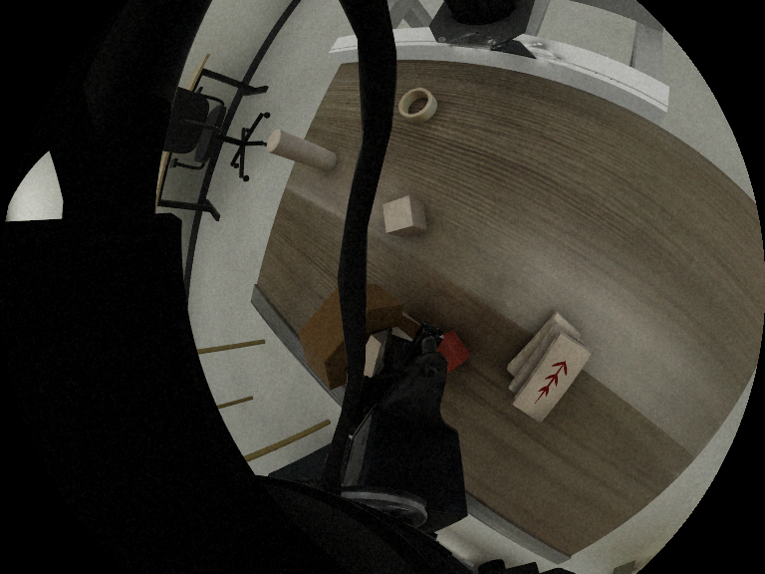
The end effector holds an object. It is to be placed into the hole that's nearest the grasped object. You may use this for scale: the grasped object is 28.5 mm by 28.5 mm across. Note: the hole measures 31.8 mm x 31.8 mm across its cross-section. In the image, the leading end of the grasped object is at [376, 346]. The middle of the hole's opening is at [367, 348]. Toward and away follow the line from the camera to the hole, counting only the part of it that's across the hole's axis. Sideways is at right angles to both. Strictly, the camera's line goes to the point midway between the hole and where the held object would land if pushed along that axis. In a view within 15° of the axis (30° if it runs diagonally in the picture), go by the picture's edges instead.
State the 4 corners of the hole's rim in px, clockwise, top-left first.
[361, 334], [390, 326], [372, 359], [343, 371]
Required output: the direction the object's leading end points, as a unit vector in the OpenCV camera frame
[-0.69, -0.53, 0.49]
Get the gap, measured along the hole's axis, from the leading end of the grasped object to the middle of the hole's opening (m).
0.0030 m
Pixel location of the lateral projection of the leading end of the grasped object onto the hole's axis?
[370, 351]
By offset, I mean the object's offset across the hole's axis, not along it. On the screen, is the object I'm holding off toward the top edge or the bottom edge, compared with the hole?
top
